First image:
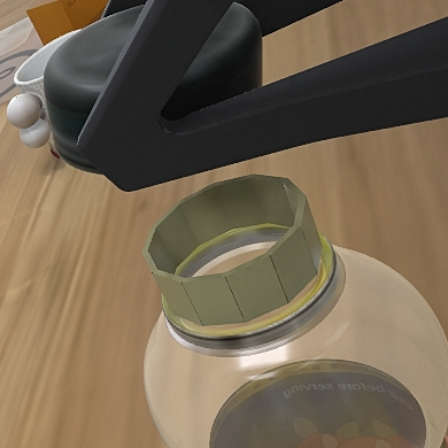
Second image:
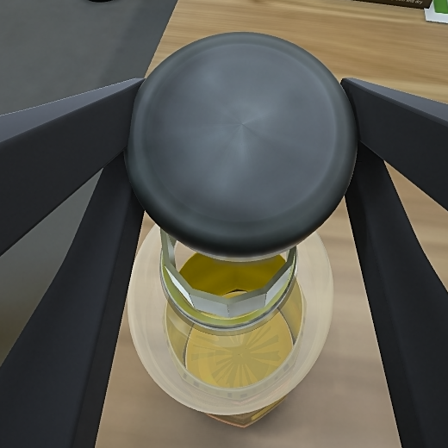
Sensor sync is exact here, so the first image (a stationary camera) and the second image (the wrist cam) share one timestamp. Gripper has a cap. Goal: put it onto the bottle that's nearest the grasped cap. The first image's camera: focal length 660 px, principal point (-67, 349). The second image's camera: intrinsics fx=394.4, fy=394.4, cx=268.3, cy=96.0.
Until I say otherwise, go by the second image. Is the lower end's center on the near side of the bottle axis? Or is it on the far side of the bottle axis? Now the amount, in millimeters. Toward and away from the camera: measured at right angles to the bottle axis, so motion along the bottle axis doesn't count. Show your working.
The second image: lower end at (243, 154), bottle at (230, 228)
The first image: lower end at (152, 122), bottle at (218, 226)
Let g be the gap along the axis, d the offset away from the second image's camera, and s the offset to the right in the second image
s ≈ 3.7 mm
In the second image it looks 14.4 mm out along the axis: 0.37 g + 0.93 d - 0.04 s = 14.4
In the first image it looks 25.8 mm out along the axis: 0.82 g + 0.05 d + 0.58 s = 25.8
Solving: g = 28.6 mm, d = 4.3 mm
Final answer: 4.3 mm to the far side

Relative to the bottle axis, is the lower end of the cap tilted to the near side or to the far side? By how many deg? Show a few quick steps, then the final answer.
Lower end at (243, 154)
10 mm back along its center line: (242, 139)
If it were straight, that would be at (242, 126)
The difference has a component of 11.7 px to the near side
At about 4.34 px/mm, that's 11.7 / 4.34 = 2.7 mm
Its top leans asin(2.7 / 10) = 16° that way, so its lower end points to the far side
Final answer: 16° to the far side

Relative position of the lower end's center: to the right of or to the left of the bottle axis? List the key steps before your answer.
Lower end at (243, 154), bottle at (230, 228)
Gap along the axis ≈ 28.8 mm
Pushed straight on, it lands at (243, 212)
Its miss has a component of 14.2 px right
Scale that way ≈ 3.82 px/mm
Offset = 14.2 / 3.82 = 3.7 mm
Final answer: Right

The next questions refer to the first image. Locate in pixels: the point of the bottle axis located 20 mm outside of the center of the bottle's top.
(188, 155)

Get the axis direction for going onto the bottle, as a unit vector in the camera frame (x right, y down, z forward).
[0.55, 0.65, 0.52]

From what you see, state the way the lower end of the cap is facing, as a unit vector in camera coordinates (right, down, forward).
[0.31, 0.70, 0.65]

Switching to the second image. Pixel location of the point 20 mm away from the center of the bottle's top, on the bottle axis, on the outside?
(227, 192)

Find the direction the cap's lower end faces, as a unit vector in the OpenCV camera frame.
[-0.05, 0.42, 0.91]

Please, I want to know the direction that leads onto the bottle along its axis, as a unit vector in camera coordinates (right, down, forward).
[-0.04, 0.65, 0.76]

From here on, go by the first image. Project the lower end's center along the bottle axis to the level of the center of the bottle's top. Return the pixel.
(198, 224)

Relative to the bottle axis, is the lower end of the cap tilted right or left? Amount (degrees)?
16° left

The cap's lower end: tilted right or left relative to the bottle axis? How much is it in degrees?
16° left
